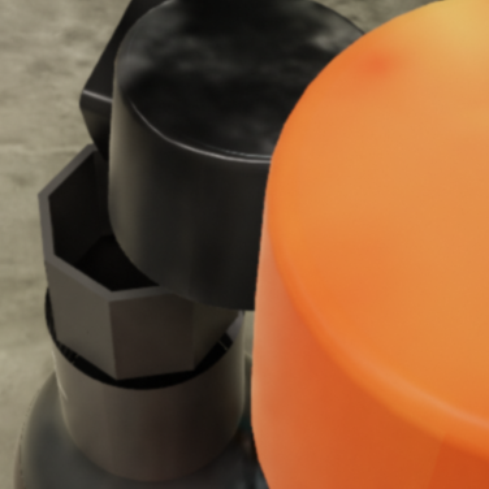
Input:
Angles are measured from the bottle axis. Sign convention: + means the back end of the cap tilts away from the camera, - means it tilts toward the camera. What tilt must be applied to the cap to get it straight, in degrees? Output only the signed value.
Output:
-8

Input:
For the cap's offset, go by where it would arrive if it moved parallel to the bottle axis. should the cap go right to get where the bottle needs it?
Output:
no

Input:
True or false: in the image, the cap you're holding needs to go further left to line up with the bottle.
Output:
True

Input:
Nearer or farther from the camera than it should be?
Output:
nearer

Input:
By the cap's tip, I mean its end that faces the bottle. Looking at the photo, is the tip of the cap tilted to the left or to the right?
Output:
To the left.
